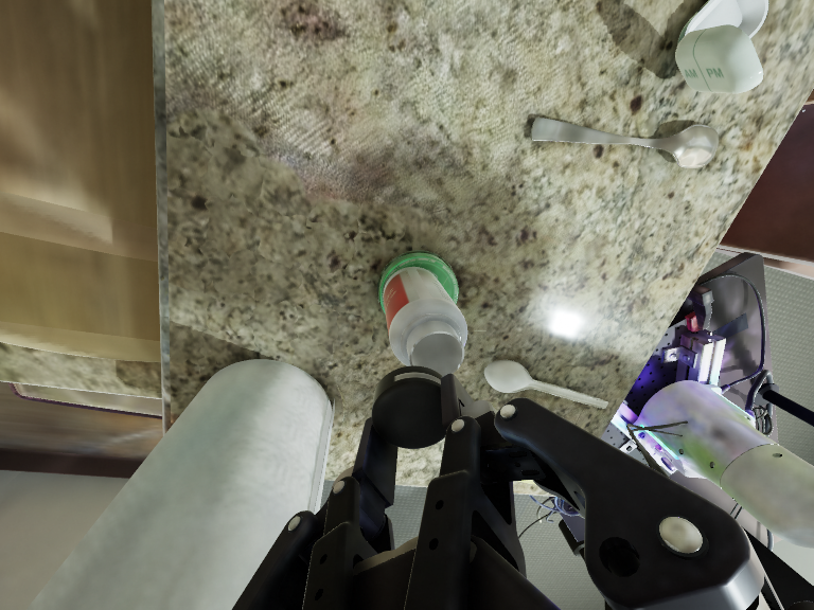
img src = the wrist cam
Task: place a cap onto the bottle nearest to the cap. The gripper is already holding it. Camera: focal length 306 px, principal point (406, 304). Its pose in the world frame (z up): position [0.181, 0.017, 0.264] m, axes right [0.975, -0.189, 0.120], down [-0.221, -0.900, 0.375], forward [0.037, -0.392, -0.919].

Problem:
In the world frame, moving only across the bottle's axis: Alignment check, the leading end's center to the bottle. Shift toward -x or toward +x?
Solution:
+x
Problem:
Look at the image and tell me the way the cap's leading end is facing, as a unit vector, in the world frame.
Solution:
[0.09, -0.02, -1.00]
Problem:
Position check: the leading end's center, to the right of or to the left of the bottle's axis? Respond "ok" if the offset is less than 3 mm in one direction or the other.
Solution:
Left
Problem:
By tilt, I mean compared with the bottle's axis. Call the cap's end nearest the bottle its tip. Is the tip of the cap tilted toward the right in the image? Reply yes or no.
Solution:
yes
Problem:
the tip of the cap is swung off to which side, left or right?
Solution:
right
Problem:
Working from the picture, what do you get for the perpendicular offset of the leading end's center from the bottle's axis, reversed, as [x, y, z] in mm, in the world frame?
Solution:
[18.4, 7.6, 0.0]
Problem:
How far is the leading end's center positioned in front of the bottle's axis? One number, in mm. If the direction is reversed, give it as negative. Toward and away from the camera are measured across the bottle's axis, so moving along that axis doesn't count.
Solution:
-6.2
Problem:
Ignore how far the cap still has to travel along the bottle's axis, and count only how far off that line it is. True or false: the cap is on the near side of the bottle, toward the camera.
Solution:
False
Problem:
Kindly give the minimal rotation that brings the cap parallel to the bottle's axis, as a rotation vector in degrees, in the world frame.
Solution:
[1, 5, 0]
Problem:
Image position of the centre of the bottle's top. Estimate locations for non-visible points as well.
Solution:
(437, 356)
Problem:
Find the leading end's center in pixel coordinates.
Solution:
(412, 398)
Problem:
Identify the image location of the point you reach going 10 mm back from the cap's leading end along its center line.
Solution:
(413, 412)
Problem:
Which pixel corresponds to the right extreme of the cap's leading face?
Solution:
(451, 389)
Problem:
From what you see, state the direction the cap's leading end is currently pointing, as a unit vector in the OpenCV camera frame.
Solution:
[-0.02, -0.38, 0.93]
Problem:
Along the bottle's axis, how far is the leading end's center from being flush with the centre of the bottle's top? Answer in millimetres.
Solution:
20.7 mm
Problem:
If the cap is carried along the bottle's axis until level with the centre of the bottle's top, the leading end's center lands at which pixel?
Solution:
(407, 374)
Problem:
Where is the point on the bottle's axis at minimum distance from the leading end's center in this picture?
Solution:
(445, 378)
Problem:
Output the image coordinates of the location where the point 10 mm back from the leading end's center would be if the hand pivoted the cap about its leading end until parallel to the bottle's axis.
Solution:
(415, 412)
